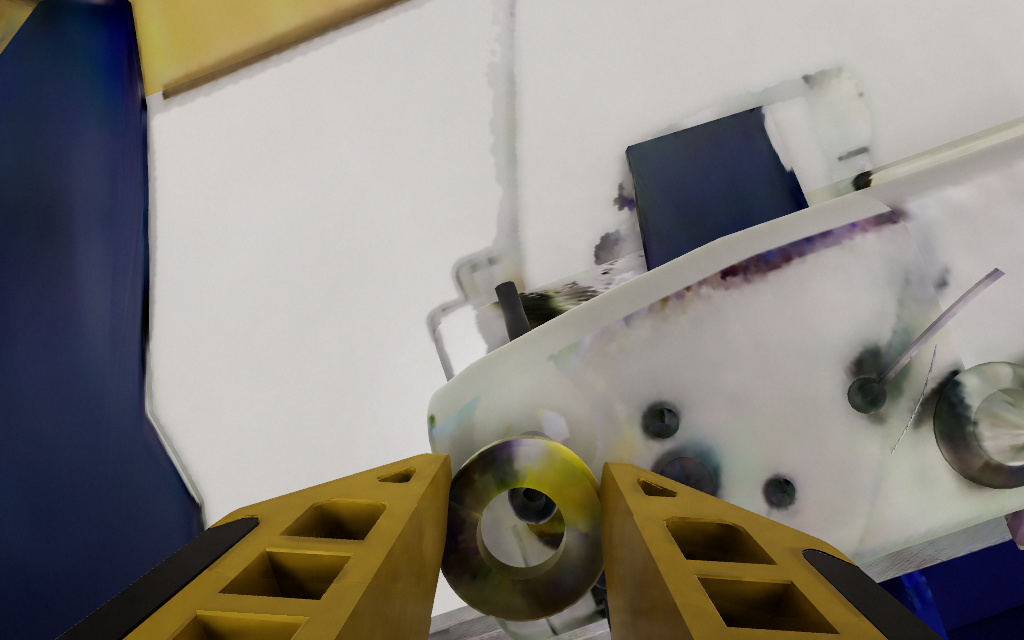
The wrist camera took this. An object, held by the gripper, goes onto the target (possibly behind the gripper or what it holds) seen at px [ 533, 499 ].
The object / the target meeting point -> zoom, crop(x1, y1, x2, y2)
crop(370, 350, 660, 640)
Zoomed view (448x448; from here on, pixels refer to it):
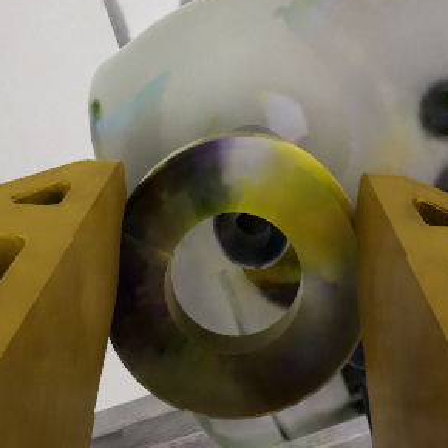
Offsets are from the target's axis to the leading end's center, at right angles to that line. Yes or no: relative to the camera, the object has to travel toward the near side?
Yes
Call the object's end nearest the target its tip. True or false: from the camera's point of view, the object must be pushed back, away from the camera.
False
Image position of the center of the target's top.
(253, 230)
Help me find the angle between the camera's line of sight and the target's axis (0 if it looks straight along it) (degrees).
19.5 degrees
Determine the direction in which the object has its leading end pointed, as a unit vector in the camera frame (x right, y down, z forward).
[0.05, 0.05, 1.00]
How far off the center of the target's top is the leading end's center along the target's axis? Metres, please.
0.0023 m
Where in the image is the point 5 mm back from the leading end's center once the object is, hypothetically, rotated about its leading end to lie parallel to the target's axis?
(231, 281)
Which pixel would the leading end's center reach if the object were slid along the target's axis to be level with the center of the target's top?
(233, 259)
